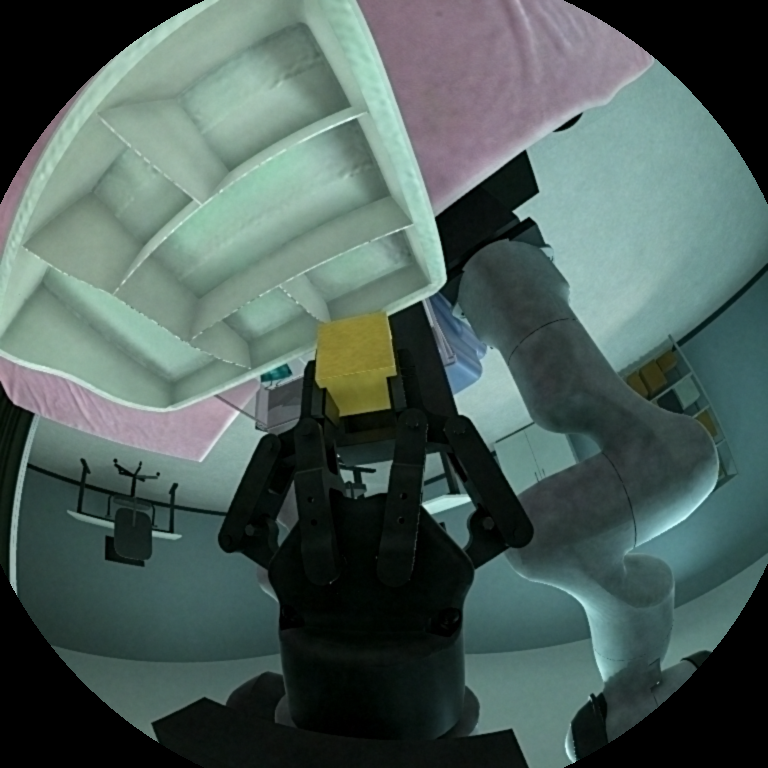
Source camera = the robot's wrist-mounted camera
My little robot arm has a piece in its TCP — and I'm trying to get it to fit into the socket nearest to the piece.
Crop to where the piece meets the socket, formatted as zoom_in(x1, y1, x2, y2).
zoom_in(290, 330, 440, 480)
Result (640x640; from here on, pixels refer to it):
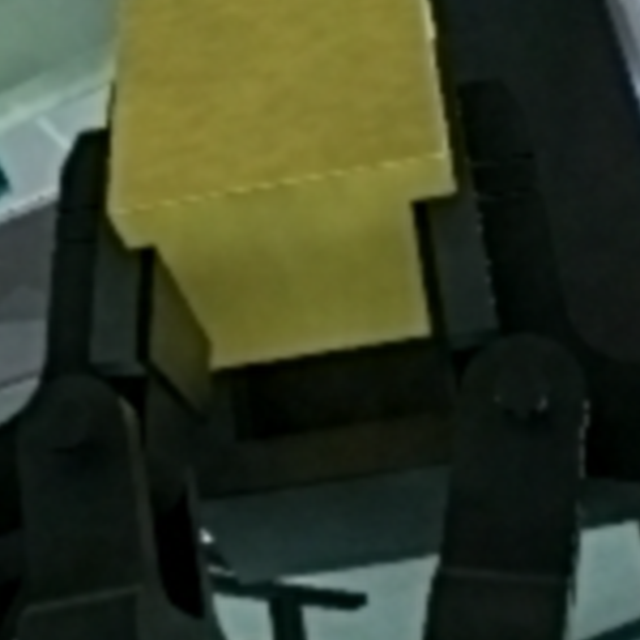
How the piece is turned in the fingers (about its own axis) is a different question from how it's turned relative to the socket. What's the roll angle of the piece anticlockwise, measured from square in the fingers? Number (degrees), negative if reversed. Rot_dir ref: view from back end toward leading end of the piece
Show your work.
Across its leading end, its midline runs from (202, 253) to (465, 208)
Square in the fingers, that would run from (202, 246) to (466, 215)
So it's rolled about 4° anticlockwise
Final answer: 4
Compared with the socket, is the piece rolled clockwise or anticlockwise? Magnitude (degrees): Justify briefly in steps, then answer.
Across its leading end, its midline runs from (202, 253) to (465, 208)
Matched to the socket, that would run from (202, 258) to (464, 204)
So it's rolled about 2° clockwise
Final answer: Clockwise, 2°
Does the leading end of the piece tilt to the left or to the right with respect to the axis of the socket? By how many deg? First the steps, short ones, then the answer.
Leading end at (331, 231)
30 mm back along its center line: (278, 85)
If it were straight, that would be at (300, 85)
The difference has a component of 21.8 px to the left
At about 9.0 px/mm, that's 21.8 / 9.0 = 2.4 mm
Its back end leans asin(2.4 / 30) = 5° that way, so its leading end points to the right
Final answer: Right, 5°
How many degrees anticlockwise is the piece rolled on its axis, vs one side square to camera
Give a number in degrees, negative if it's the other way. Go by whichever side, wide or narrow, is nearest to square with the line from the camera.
-13
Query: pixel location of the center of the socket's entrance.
(351, 307)
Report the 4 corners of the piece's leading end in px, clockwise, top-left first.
(201, 149), (448, 104), (483, 326), (204, 371)
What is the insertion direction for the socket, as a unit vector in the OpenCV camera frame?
[0.07, 0.54, 0.84]
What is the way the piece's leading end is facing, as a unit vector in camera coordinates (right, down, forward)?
[0.15, 0.54, 0.83]
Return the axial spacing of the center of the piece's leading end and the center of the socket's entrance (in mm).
20.0 mm
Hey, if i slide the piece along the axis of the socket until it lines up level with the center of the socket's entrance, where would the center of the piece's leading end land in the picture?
(348, 306)
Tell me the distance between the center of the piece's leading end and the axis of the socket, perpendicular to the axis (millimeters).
0.6 mm
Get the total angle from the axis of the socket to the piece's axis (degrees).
5°
